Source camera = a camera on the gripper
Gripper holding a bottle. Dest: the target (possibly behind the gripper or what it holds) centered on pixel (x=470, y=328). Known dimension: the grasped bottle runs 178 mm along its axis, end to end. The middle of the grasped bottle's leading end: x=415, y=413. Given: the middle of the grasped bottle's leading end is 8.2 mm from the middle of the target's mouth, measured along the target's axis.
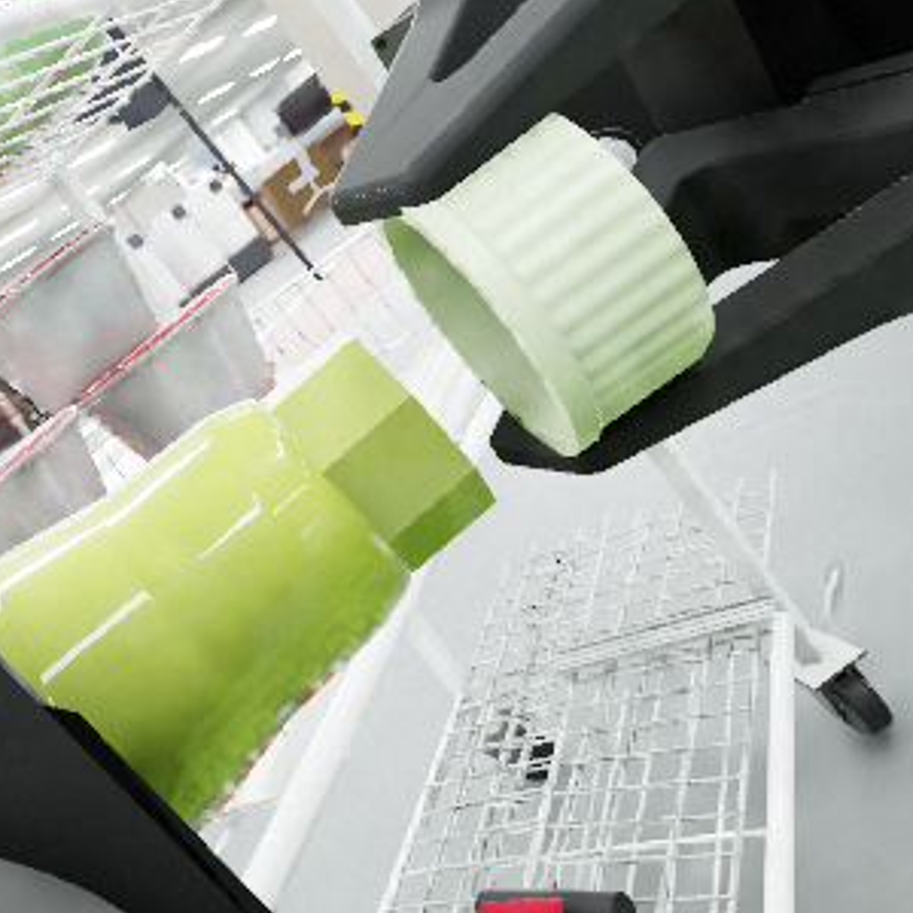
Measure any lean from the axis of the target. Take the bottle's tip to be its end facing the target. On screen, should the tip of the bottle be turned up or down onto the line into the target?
down
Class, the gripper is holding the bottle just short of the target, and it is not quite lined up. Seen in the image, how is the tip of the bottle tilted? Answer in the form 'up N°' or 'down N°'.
up 4°
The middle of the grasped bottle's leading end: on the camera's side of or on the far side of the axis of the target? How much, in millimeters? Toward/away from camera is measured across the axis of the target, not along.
14.8 mm to the far side
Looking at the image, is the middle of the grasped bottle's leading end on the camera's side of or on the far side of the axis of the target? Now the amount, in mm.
14.8 mm to the far side
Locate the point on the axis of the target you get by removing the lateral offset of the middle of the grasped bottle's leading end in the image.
x=404, y=378
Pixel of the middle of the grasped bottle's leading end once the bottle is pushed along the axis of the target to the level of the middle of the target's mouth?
x=473, y=370
